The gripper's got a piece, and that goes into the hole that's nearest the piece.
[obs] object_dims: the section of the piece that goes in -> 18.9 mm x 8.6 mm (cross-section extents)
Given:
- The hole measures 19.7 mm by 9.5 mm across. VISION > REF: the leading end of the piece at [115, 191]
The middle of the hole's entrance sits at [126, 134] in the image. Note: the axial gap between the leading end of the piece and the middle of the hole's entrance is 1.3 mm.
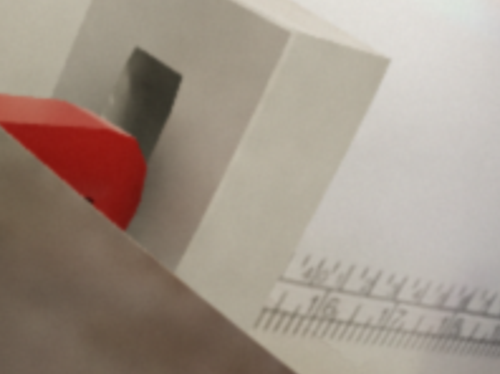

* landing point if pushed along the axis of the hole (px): [123, 191]
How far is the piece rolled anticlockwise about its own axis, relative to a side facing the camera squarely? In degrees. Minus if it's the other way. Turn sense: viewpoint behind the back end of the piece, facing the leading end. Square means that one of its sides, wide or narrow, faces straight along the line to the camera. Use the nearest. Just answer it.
-28
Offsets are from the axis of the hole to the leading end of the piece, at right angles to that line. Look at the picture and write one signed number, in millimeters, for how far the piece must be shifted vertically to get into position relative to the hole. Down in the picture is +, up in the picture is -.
-7 mm
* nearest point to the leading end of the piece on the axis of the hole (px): [118, 133]
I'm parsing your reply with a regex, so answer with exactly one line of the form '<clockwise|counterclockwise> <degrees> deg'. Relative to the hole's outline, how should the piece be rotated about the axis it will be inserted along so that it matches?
clockwise 4 deg
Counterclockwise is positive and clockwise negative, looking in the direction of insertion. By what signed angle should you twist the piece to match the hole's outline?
-4°
